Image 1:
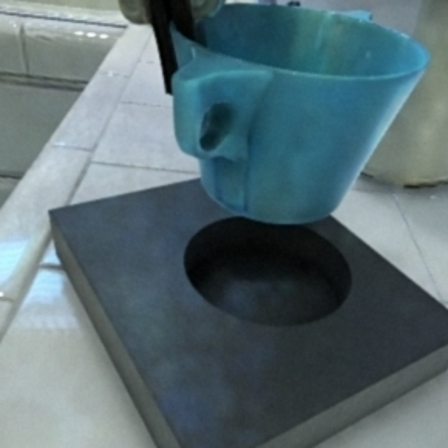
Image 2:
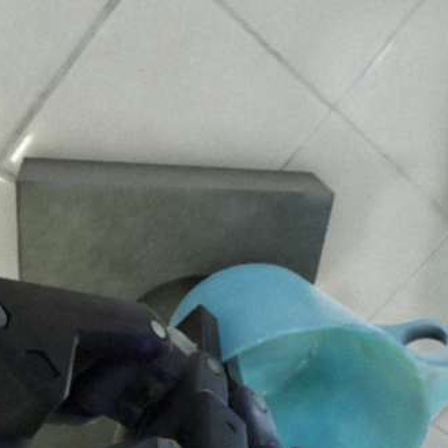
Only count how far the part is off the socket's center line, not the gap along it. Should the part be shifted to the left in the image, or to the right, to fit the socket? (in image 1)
It should be shifted to the right.
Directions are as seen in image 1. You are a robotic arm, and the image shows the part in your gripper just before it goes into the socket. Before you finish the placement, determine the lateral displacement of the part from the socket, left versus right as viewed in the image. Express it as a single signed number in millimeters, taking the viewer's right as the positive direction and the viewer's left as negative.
-5.6 mm
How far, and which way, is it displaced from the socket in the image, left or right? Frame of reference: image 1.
5.6 mm left
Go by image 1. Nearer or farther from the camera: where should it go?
nearer
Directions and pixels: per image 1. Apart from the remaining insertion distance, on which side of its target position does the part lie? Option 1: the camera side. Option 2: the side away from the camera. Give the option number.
2
